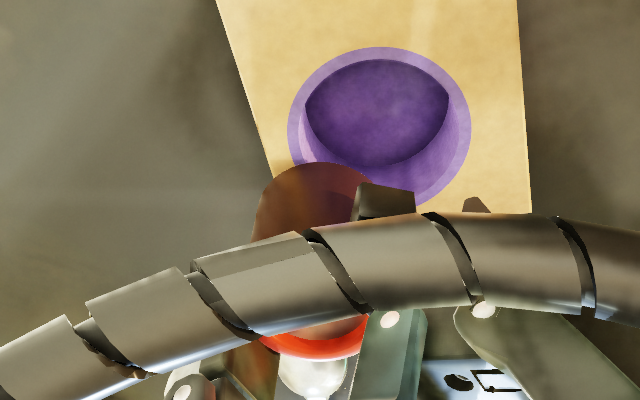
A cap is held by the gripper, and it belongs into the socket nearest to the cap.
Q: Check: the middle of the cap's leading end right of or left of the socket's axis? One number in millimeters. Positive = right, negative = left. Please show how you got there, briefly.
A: Leading end at [323, 218], socket at [377, 137]
Gap along the axis ≈ 0.4 mm
Pushed straight in, it lands at [323, 217]
Its miss has a component of 52.6 px left
Scale that way ≈ 3.56 px/mm
Offset = 52.6 / 3.56 = 14.8 mm
Answer: -14.8
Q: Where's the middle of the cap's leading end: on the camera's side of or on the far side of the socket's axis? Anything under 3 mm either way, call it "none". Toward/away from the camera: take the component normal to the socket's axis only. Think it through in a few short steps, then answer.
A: Leading end at [323, 218], socket at [377, 137]
Gap along the axis ≈ 0.4 mm
Pushed straight in, it lands at [323, 217]
Its miss has a component of 81.5 px away from the camera
Scale that way ≈ 3.06 px/mm
Offset = 81.5 / 3.06 = 26.6 mm
Answer: far side
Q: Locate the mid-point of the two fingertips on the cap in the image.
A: [324, 257]
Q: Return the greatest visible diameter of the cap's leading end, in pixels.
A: 131
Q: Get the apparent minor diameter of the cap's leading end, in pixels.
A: 108
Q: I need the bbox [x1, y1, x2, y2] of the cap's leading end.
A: [257, 161, 389, 269]
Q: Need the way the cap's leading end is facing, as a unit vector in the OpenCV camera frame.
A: [0.06, -0.55, 0.84]
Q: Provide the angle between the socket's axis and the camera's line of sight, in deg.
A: 27
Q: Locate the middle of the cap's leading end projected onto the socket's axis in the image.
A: [377, 138]
